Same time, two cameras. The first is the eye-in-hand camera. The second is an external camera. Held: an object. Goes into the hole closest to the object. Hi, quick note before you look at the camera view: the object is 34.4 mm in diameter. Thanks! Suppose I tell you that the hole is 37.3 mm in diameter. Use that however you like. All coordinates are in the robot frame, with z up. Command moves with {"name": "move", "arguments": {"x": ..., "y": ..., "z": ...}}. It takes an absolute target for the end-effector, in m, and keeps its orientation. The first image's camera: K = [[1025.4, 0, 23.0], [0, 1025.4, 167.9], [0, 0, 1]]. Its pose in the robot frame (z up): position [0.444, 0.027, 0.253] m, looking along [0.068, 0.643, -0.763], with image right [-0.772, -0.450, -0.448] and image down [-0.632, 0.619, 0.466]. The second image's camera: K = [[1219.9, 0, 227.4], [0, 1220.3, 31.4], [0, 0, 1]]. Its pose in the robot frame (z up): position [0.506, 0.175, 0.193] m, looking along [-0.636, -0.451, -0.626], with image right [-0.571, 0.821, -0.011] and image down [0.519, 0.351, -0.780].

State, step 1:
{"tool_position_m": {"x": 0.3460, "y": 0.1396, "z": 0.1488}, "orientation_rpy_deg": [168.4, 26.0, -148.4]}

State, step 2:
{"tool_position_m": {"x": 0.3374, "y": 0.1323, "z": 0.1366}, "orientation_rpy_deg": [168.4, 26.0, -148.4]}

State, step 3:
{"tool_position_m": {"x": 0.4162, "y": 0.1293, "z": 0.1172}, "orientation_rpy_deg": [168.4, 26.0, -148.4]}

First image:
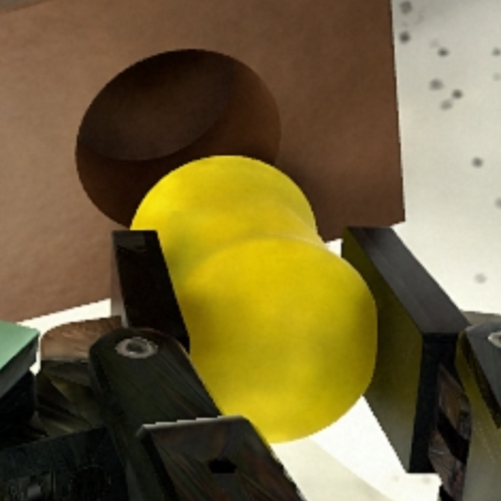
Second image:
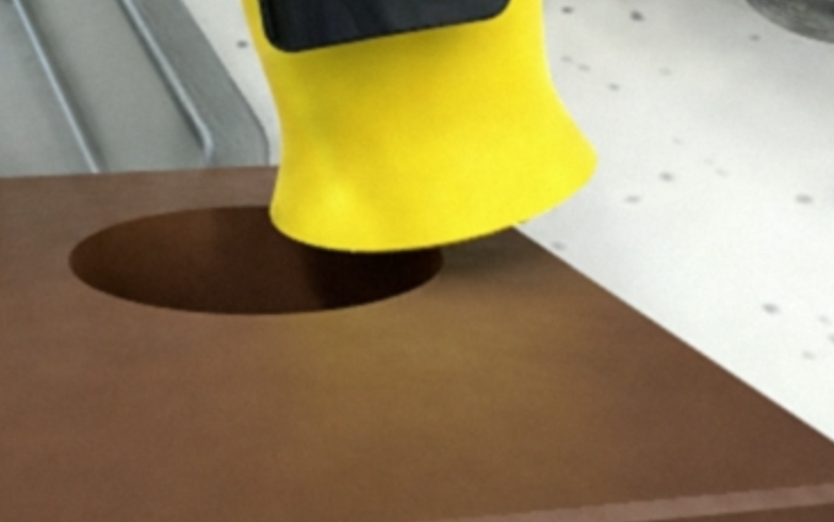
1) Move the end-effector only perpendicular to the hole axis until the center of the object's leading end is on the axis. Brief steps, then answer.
Now at {"x": 0.4162, "y": 0.1293, "z": 0.1172}
Move by {"x": 0.0154, "y": -0.0120, "z": 0.0037}
x: 0.4162 + 0.0154 = 0.4316
y: 0.1293 - 0.0120 = 0.1173
z: 0.1172 + 0.0037 = 0.1209
Final answer: {"name": "move", "arguments": {"x": 0.4316, "y": 0.1173, "z": 0.1209}}
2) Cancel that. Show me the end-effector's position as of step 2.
{"x": 0.3374, "y": 0.1323, "z": 0.1366}
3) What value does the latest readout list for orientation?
[168.4, 26.0, -148.4]
